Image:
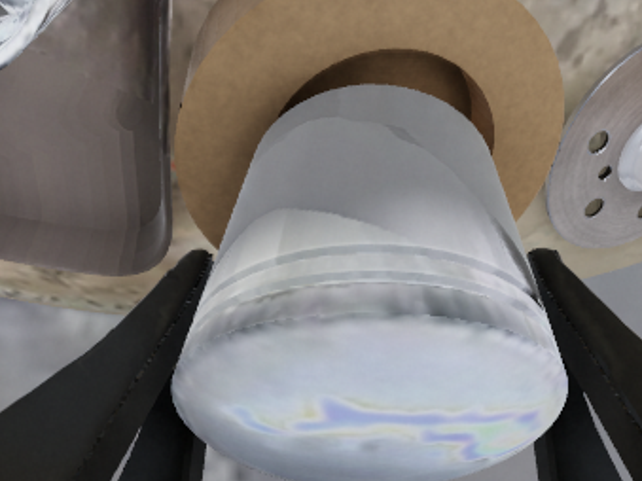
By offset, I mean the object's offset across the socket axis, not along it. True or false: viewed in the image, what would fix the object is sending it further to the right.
True
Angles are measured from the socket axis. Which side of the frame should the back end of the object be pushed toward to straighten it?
Right
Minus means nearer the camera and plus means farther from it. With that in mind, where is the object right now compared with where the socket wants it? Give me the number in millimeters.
+1 mm
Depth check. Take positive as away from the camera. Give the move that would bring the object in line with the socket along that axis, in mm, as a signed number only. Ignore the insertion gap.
-1
